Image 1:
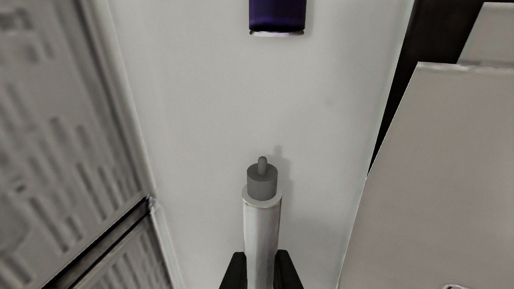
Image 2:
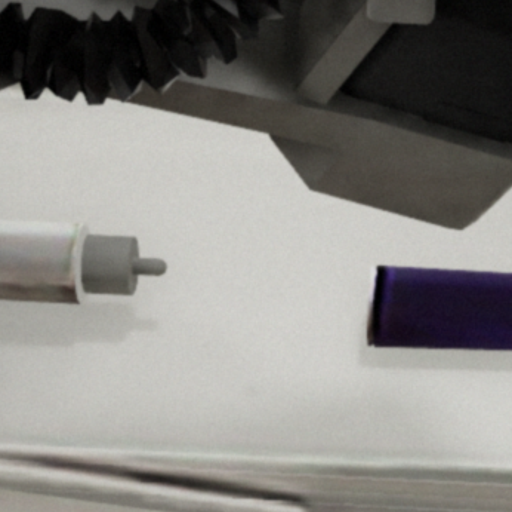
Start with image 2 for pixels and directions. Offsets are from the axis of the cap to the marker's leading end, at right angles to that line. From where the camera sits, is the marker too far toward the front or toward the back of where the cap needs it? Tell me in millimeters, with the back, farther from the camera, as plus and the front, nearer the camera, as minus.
-2.0 mm

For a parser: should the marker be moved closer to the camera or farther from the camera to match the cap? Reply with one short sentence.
It should be moved farther from the camera.

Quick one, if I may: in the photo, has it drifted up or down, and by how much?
Up, 4.6 mm
